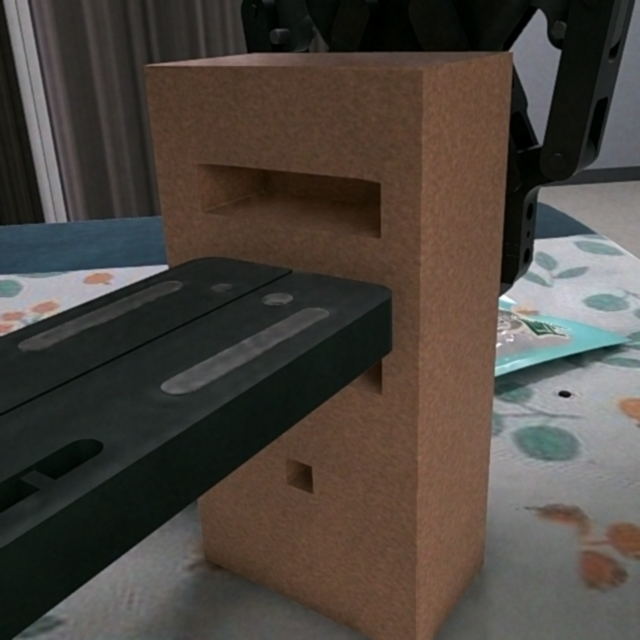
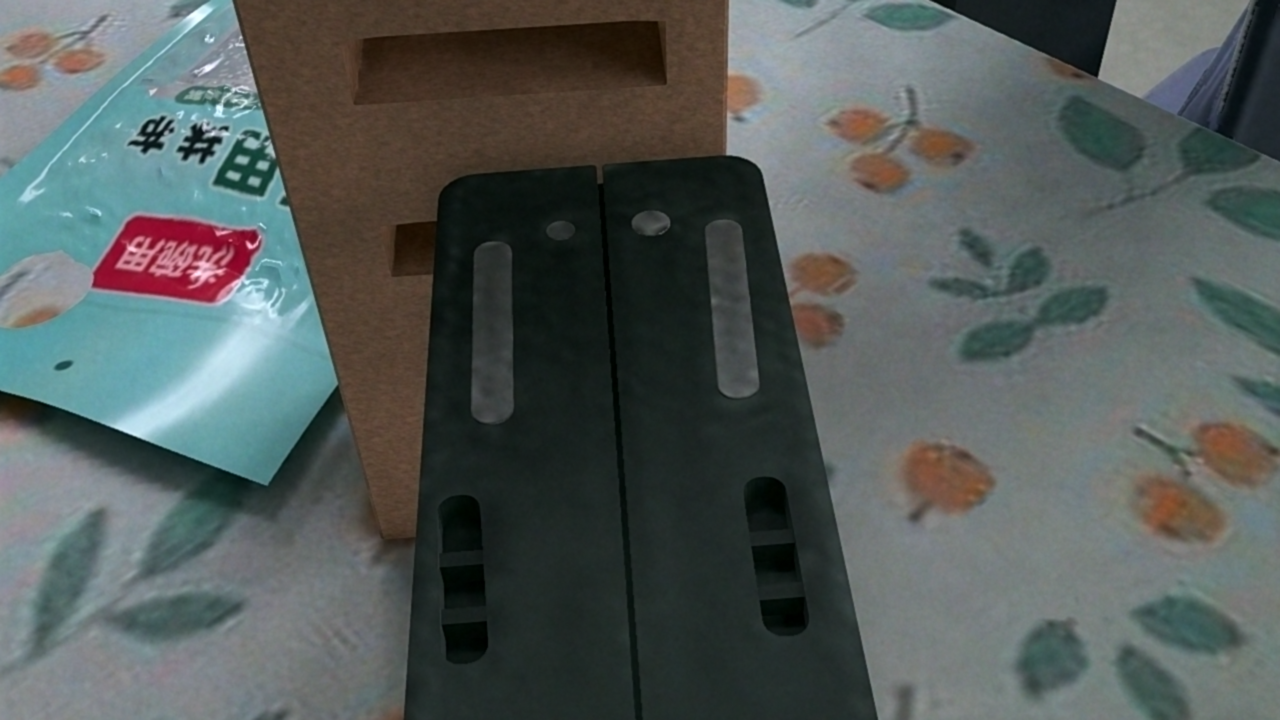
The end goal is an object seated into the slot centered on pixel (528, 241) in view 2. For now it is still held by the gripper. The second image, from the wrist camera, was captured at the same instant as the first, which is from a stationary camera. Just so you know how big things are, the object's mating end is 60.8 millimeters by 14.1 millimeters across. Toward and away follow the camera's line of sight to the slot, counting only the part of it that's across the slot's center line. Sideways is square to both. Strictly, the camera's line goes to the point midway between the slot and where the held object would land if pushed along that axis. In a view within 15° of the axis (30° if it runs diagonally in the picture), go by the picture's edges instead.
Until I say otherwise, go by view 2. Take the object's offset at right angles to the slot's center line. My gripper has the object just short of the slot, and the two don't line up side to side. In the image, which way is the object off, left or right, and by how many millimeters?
Right, 15.3 mm

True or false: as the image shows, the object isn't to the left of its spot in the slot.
True

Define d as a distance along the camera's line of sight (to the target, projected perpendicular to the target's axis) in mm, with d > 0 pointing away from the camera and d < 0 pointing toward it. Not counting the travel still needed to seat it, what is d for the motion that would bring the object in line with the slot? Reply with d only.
26.1

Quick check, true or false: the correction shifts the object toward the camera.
False
